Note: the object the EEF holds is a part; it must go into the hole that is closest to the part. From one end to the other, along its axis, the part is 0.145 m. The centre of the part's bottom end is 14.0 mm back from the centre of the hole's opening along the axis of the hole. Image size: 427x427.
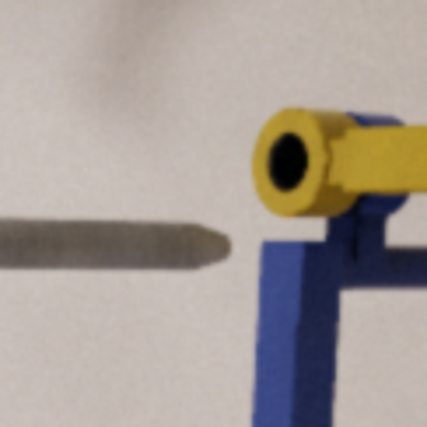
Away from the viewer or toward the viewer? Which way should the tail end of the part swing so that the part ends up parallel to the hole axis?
Toward
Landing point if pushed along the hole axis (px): (302, 248)
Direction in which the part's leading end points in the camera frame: [0.87, -0.08, 0.48]
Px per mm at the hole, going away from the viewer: 5.4
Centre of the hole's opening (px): (287, 162)
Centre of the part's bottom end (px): (222, 247)
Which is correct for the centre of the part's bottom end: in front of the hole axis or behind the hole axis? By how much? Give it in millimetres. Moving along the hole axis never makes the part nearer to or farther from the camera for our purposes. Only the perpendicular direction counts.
4 mm in front
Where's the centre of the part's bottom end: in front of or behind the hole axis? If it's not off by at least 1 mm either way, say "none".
In front
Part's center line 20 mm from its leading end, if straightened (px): (100, 246)
